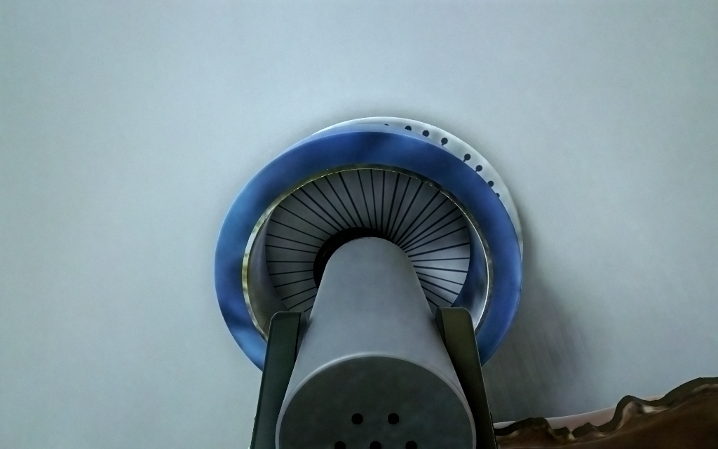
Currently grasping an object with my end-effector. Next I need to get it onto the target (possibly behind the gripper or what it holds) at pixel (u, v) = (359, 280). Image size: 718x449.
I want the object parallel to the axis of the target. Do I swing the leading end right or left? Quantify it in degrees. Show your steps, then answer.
Leading end at [369, 282]
50 mm back along its center line: [372, 355]
If it were straight, that would be at [370, 382]
The difference has a component of 1.2 px right
At about 4.49 px/mm, that's 1.2 / 4.49 = 0.3 mm
Its rear end leans asin(0.3 / 50) = 0° that way
So: 0 deg
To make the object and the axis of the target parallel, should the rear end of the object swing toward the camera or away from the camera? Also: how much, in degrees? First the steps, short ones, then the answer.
If it were straight, the object would be seen about 26° from end-on
It's seen about 19° from end-on
Its rear end leans 26 - 19 = 7° toward the camera, so its leading end points away from the camera
So: Away, 7 deg
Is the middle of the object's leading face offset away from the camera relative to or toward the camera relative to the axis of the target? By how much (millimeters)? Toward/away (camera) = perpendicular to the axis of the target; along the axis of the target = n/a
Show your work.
Leading end at [369, 282], target at [359, 280]
Gap along the axis ≈ 3.2 mm
Pushed straight on, it lands at [369, 278]
Its miss has a component of 2.8 px toward the camera
Scale that way ≈ 2.63 px/mm
Offset = 2.8 / 2.63 = 1.1 mm
So: Toward, 1.1 mm
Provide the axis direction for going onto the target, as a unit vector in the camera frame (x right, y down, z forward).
[0.02, -0.32, 0.95]
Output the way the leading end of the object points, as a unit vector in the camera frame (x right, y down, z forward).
[0.01, -0.19, 0.98]
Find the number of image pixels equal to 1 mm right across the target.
2.9
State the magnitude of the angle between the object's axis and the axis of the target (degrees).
8 deg
